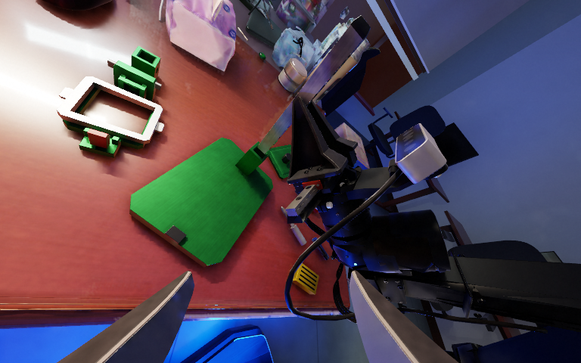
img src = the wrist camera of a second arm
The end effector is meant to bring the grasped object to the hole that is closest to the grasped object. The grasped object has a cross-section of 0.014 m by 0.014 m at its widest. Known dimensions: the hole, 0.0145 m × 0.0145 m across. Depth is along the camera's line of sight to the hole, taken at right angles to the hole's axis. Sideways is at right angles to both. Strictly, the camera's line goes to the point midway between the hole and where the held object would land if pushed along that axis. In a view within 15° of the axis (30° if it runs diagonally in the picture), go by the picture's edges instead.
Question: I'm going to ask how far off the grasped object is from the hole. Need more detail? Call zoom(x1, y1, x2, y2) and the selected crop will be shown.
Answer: zoom(240, 110, 340, 210)
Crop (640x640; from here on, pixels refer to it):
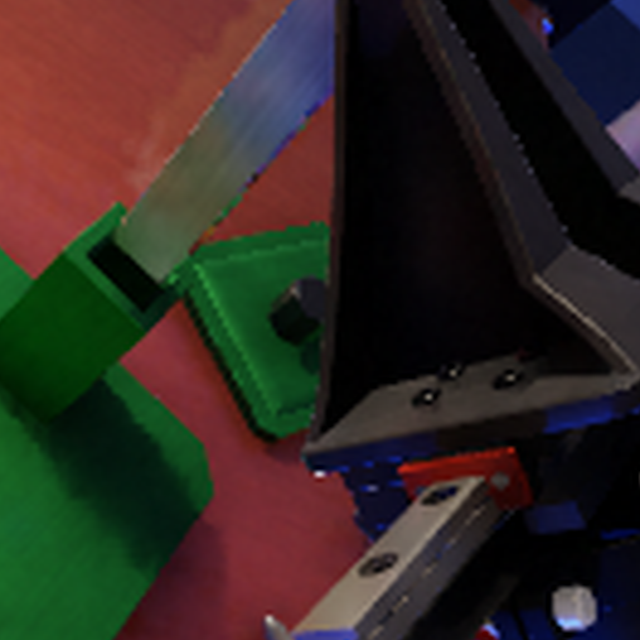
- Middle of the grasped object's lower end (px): (149, 249)
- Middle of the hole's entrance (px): (133, 265)
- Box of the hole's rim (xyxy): [87, 222, 176, 309]
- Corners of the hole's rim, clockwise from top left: (87, 255), (124, 222), (176, 274), (142, 309)
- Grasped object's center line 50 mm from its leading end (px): (284, 84)
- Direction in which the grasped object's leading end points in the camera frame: [-0.59, 0.47, 0.66]
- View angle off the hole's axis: 48°
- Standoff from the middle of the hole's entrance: 7.0 mm
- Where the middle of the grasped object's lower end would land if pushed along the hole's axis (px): (131, 267)
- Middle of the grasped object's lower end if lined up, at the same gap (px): (150, 248)

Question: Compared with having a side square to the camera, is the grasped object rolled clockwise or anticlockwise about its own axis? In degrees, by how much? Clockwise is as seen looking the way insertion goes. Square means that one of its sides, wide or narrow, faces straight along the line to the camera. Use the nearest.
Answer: Clockwise, 6°

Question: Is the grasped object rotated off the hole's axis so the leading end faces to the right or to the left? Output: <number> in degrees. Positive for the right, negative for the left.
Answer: 4
